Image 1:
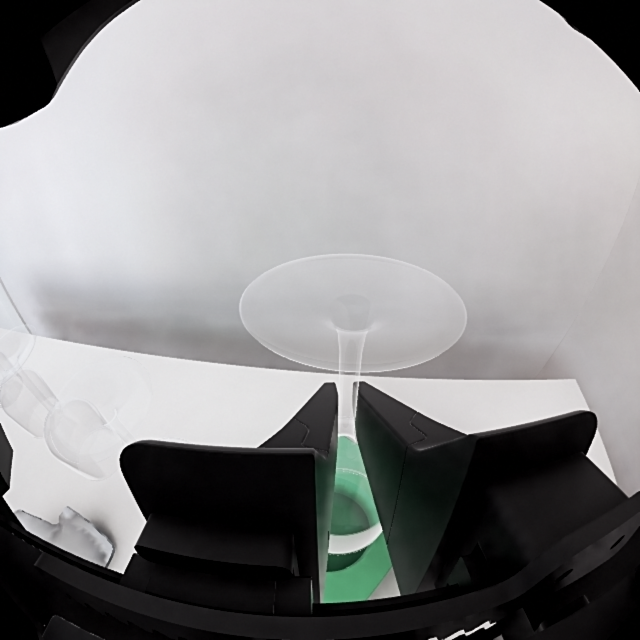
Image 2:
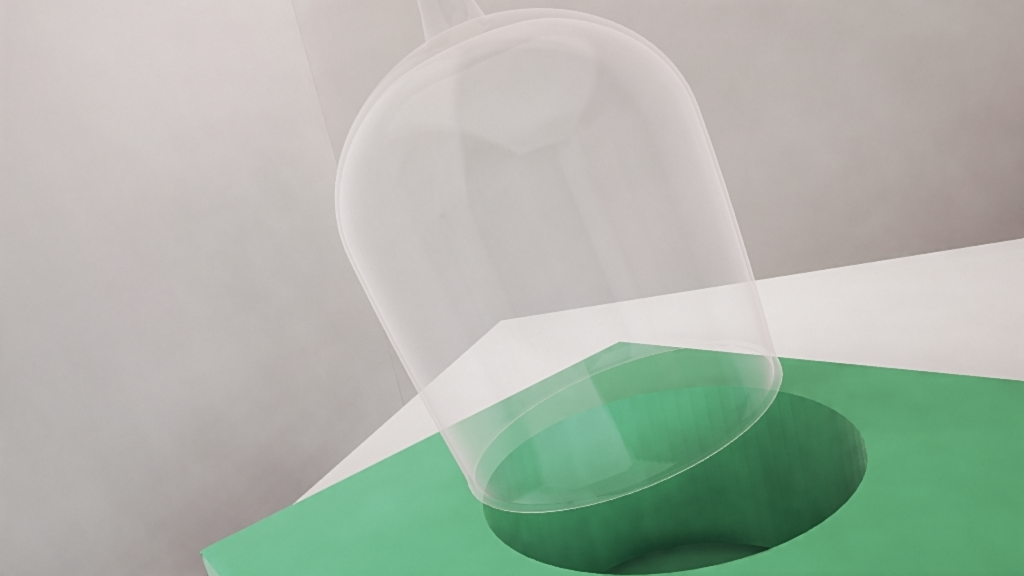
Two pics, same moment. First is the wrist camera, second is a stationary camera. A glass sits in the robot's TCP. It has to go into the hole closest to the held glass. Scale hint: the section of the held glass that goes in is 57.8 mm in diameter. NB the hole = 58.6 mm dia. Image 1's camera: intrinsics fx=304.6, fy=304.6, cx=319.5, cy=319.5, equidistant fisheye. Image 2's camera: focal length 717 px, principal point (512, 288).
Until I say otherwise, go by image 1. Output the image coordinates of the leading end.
(338, 510)

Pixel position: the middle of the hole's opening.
(327, 522)

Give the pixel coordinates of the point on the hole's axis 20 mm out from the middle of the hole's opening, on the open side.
(328, 516)

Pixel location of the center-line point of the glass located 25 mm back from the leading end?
(340, 492)

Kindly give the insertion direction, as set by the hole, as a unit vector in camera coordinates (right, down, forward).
[0.00, 0.74, 0.67]

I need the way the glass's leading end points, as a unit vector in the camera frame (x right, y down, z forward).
[0.00, 0.84, 0.54]

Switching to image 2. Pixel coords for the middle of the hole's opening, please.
(662, 459)

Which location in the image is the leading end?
(618, 418)

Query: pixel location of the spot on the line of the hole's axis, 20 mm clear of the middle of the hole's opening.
(636, 340)

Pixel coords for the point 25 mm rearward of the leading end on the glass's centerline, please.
(562, 281)

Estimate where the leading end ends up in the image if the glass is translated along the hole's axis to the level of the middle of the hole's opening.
(625, 447)

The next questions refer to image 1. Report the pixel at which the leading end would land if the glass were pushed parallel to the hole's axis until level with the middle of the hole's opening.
(337, 512)

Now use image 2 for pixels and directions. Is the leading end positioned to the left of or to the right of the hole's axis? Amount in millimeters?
5.4 mm left

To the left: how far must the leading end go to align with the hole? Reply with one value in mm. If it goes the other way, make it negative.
-5.4

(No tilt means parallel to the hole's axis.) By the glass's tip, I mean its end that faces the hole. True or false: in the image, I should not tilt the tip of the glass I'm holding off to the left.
False

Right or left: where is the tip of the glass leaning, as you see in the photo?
right

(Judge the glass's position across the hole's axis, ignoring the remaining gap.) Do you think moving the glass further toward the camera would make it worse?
No

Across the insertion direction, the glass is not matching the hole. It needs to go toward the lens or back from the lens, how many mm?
Toward the lens, 6.9 mm.

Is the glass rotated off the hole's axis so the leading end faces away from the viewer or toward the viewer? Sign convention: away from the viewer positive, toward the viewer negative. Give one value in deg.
-1

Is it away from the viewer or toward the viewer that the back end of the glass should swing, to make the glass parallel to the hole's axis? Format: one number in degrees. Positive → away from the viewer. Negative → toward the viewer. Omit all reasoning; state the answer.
-1

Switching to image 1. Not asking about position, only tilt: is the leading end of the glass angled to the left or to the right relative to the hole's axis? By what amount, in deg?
1° right

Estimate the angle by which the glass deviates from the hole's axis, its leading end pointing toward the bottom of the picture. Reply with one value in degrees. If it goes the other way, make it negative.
+9

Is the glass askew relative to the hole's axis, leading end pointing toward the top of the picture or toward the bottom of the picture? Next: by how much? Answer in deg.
9° down
